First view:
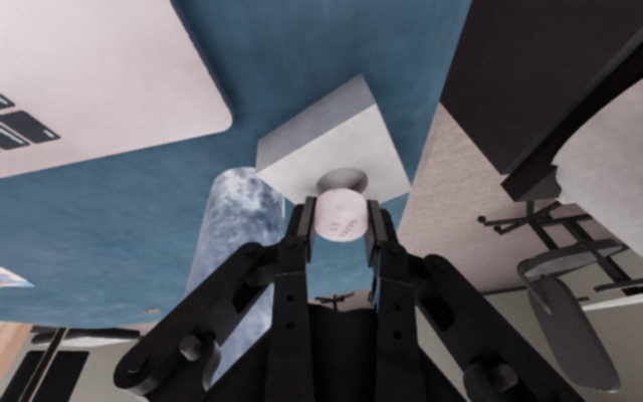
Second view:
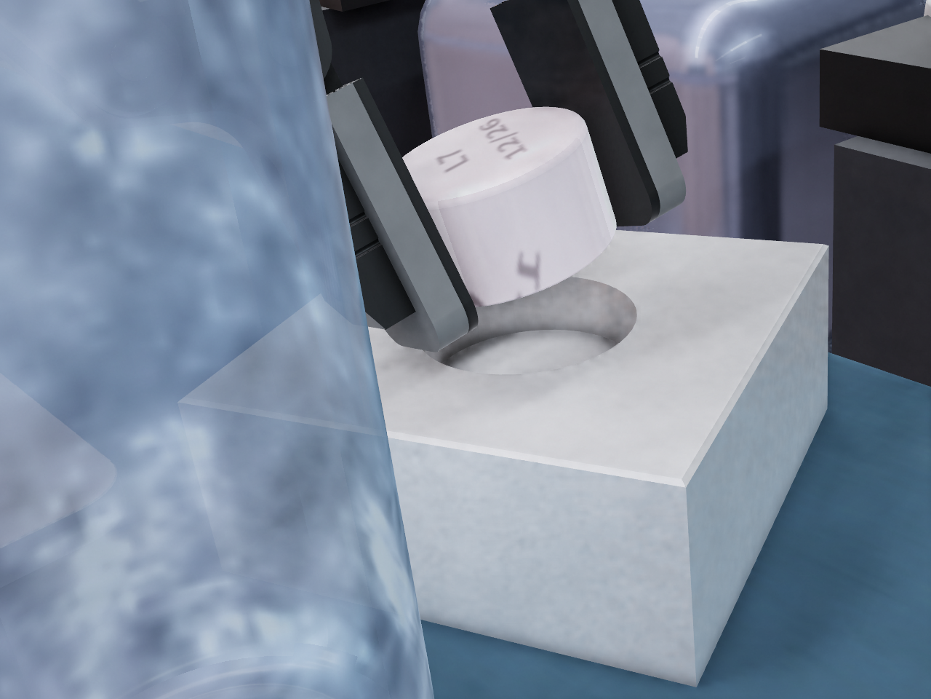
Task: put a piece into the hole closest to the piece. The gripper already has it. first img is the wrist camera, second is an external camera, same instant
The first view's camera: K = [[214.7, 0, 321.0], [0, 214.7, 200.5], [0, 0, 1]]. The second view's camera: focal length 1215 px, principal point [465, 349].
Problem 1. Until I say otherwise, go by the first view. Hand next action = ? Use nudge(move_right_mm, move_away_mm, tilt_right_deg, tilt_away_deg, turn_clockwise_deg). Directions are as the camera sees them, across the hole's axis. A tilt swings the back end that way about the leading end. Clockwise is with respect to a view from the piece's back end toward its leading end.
nudge(3.2, -2.6, 9, 7, 0)
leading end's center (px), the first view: [341, 205]
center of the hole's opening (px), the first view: [341, 186]
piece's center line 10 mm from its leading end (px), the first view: [340, 218]
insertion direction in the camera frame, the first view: [-0.11, -0.80, 0.59]
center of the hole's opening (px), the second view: [526, 321]
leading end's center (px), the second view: [514, 253]
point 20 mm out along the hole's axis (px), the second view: [512, 204]
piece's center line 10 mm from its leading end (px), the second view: [494, 194]
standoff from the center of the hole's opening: 13.6 mm
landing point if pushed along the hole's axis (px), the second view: [523, 333]
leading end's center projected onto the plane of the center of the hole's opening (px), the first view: [337, 189]

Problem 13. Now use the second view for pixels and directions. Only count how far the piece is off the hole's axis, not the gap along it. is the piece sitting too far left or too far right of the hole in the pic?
too far left

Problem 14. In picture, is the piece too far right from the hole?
No

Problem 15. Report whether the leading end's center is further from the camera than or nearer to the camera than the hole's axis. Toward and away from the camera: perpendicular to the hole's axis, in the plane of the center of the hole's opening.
nearer

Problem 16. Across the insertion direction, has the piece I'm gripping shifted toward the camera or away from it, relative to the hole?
It has shifted toward the camera.

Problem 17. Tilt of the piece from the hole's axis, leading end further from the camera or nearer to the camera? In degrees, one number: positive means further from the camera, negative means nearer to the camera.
1
